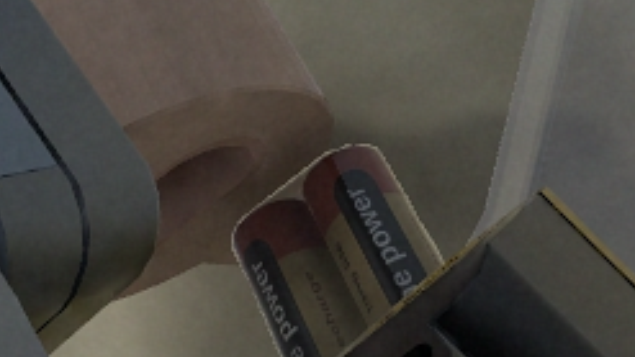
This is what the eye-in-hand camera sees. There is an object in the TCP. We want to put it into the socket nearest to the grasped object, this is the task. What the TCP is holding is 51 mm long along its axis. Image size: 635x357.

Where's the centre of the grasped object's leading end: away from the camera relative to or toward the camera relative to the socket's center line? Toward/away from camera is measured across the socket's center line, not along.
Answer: away

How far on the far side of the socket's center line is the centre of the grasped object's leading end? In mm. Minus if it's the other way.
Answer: 10.3

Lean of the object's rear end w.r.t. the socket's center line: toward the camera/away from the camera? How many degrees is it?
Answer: 11.5 deg toward

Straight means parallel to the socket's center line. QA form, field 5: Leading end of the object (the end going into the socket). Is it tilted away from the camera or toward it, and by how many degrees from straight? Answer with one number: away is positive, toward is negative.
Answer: 11.5°

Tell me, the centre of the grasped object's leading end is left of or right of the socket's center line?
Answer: right

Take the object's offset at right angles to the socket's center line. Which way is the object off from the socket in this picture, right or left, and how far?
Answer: Right, 20.7 mm

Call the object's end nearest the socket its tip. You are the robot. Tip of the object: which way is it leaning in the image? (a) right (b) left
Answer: a

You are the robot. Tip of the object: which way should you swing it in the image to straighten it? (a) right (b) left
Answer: b
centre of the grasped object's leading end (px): (303, 192)
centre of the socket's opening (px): (161, 209)
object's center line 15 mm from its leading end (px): (342, 268)
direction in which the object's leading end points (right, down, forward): [-0.37, -0.65, 0.66]
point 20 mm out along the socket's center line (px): (218, 325)
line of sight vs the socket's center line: 67.5 deg
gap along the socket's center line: 4.6 mm
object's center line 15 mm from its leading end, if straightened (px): (349, 273)
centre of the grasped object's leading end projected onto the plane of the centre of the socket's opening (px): (290, 168)
